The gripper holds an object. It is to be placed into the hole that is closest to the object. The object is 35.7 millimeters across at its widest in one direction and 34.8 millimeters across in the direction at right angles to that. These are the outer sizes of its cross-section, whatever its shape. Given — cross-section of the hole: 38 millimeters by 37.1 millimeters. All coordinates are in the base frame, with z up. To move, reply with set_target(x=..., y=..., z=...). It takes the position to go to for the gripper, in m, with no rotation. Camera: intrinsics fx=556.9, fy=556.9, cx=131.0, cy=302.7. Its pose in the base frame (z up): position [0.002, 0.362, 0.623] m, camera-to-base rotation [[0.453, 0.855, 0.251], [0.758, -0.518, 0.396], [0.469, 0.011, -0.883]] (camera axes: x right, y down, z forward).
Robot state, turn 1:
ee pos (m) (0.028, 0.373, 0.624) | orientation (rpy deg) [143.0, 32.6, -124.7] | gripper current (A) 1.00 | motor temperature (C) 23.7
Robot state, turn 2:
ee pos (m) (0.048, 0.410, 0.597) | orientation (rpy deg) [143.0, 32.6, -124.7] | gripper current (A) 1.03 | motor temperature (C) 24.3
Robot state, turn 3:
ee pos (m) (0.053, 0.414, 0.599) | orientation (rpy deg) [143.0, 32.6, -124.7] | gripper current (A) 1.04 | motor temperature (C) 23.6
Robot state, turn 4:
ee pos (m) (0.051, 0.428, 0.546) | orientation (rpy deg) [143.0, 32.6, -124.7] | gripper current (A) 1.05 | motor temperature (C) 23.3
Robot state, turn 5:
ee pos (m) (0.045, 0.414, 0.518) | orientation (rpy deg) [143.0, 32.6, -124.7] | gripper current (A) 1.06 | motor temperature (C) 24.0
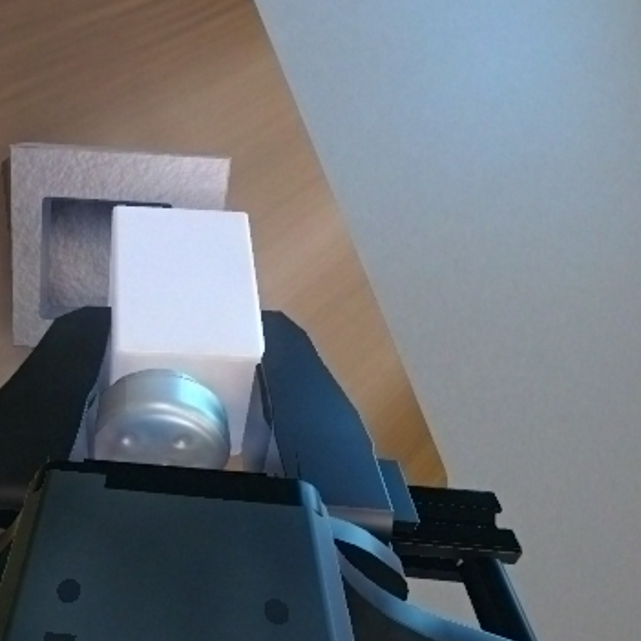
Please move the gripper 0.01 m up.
set_target(x=0.045, y=0.414, z=0.528)

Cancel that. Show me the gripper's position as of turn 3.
(0.053, 0.414, 0.599)
